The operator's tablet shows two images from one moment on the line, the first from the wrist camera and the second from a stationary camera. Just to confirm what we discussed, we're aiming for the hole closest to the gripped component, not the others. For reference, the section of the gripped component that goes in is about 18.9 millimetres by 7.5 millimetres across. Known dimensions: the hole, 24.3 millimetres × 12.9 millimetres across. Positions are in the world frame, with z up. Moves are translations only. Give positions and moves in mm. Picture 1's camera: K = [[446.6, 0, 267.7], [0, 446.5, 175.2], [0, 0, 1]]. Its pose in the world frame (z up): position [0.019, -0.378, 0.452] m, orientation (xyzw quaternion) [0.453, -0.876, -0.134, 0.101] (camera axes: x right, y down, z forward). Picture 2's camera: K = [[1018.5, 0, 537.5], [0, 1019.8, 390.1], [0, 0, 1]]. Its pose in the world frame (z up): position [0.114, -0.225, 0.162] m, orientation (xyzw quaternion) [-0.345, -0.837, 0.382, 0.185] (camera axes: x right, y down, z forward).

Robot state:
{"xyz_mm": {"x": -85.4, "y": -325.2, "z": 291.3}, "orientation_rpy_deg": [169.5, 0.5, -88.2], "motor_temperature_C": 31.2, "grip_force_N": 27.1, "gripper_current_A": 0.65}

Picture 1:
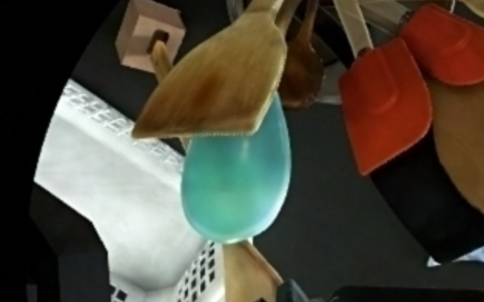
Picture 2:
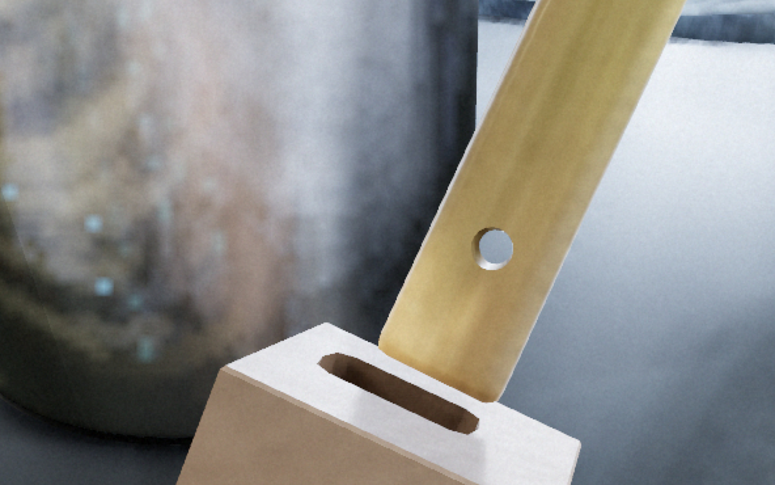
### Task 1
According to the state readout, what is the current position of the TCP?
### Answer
{"x": -85.4, "y": -325.2, "z": 291.3}
